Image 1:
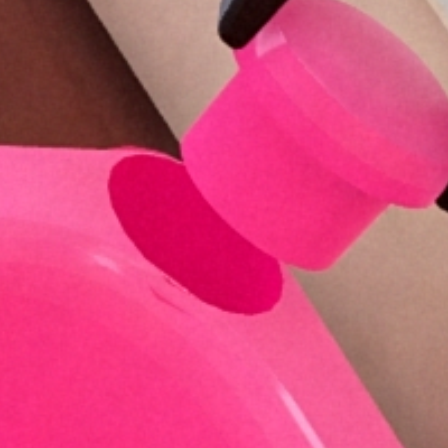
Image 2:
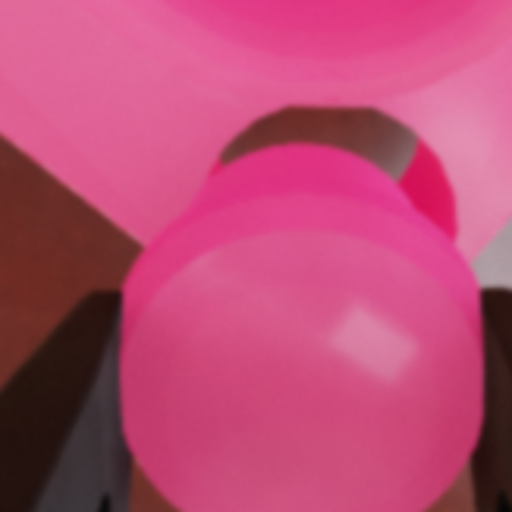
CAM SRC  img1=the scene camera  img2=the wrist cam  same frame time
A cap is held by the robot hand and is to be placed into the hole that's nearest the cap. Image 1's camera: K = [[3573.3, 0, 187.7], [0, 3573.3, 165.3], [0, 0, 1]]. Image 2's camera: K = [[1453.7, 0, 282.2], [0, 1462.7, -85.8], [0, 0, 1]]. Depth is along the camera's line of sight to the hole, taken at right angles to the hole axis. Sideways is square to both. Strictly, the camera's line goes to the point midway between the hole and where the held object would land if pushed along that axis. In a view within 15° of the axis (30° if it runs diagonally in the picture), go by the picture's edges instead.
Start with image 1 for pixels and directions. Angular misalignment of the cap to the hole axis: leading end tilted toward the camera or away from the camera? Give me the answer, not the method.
toward

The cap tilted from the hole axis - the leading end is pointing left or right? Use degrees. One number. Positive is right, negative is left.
-0.2
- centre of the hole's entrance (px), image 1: [195, 234]
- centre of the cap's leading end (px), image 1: [259, 198]
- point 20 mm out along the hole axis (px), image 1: [298, 116]
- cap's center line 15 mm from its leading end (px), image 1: [343, 104]
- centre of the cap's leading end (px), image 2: [300, 260]
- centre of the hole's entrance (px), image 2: [327, 222]
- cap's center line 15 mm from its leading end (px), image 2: [301, 358]
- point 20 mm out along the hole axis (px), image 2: [339, 316]
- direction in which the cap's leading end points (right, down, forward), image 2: [0.01, -0.27, 0.96]
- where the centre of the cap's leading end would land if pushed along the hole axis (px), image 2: [297, 223]
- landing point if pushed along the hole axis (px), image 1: [215, 249]

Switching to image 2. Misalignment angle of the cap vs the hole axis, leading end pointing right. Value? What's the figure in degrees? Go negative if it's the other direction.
1.8

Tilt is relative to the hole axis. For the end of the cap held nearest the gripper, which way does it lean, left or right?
left
